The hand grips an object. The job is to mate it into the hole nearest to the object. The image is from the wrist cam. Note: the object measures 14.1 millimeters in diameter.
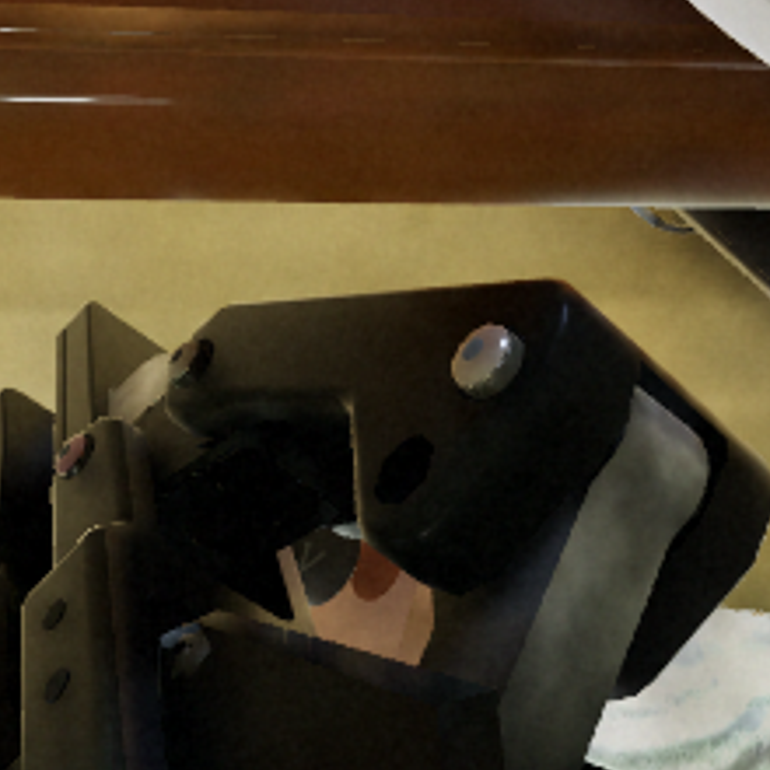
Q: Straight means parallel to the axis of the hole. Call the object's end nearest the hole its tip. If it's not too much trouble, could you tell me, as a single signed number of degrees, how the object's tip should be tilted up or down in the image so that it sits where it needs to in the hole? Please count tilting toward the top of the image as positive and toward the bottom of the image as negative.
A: +11.4°

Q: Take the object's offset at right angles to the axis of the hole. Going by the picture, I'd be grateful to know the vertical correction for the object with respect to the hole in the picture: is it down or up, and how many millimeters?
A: Up, 4.5 mm

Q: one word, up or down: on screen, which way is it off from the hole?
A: down

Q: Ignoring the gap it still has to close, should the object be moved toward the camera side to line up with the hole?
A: No
